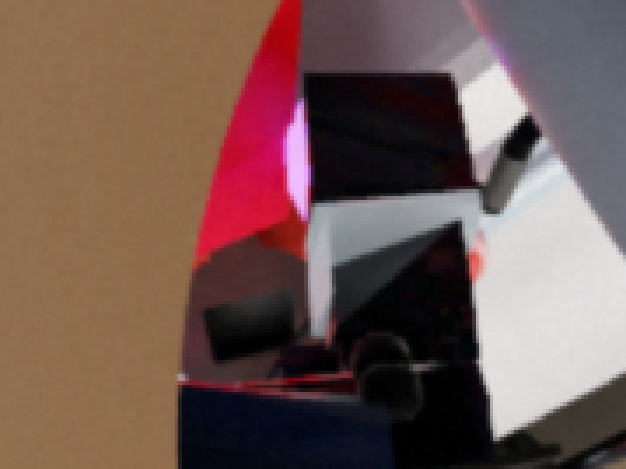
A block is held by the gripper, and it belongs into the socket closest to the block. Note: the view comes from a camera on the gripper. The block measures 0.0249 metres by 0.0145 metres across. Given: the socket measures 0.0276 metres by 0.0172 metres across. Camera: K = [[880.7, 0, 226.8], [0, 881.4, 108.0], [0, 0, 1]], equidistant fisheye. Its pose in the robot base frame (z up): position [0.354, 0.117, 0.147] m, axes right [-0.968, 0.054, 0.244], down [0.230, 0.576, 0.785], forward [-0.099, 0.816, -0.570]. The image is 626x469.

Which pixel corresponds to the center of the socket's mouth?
(255, 325)
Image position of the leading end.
(224, 214)
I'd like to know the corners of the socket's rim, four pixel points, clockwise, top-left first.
(201, 309), (294, 287), (310, 340), (214, 364)
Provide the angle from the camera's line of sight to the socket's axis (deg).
21.1°
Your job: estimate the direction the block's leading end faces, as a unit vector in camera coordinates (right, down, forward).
[0.03, 0.57, 0.82]
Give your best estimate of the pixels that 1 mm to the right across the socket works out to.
3.5
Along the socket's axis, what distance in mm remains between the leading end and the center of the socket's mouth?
Can't tell exactly from this far: roughly 61 to 87 mm. A closer look would settle it.
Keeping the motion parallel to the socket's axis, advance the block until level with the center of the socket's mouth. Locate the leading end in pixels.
(238, 325)
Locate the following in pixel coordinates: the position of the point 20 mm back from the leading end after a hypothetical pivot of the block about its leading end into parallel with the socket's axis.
(219, 166)
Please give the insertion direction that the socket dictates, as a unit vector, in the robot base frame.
[0.00, 1.00, 0.00]
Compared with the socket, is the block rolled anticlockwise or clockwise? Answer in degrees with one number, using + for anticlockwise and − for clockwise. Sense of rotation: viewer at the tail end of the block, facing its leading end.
11.6
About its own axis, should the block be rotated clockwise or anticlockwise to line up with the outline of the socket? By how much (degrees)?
clockwise, 11.6°
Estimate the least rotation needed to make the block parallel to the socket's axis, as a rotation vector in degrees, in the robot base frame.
[1, 0, 1]
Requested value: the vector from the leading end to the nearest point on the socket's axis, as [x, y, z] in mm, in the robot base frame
[-4.7, 0.0, 1.2]
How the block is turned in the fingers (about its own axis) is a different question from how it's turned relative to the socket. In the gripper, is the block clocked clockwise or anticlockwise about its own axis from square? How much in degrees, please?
anticlockwise, 24.1°
